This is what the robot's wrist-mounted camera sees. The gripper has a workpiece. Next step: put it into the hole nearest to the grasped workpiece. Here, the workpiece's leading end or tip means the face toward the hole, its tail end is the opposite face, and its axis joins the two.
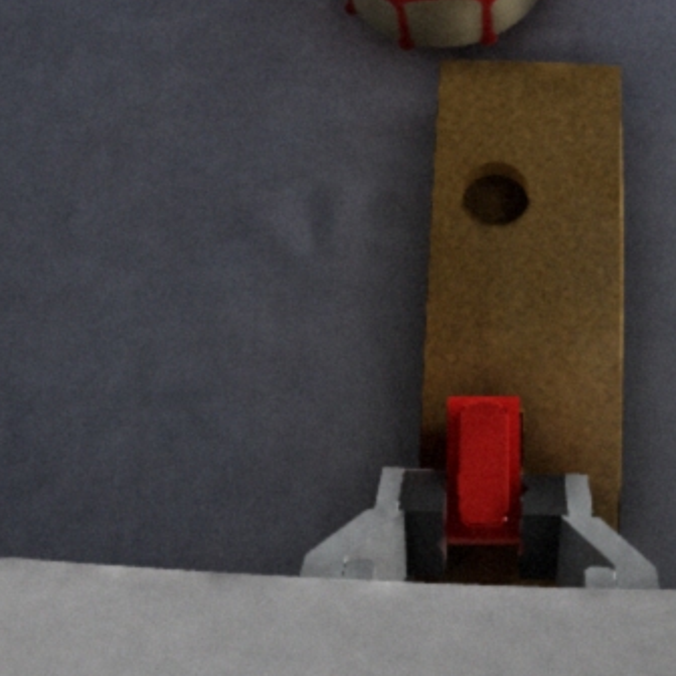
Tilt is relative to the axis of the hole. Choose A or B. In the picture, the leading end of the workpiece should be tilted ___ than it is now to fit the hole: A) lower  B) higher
B

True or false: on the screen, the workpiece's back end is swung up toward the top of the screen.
True

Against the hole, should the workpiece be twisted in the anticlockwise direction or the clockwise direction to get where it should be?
clockwise

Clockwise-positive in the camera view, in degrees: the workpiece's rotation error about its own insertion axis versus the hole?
-1.9°

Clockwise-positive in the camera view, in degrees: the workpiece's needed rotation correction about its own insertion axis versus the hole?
1.9°

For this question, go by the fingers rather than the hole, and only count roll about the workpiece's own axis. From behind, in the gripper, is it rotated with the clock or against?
against

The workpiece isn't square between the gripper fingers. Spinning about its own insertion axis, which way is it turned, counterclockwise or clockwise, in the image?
counterclockwise
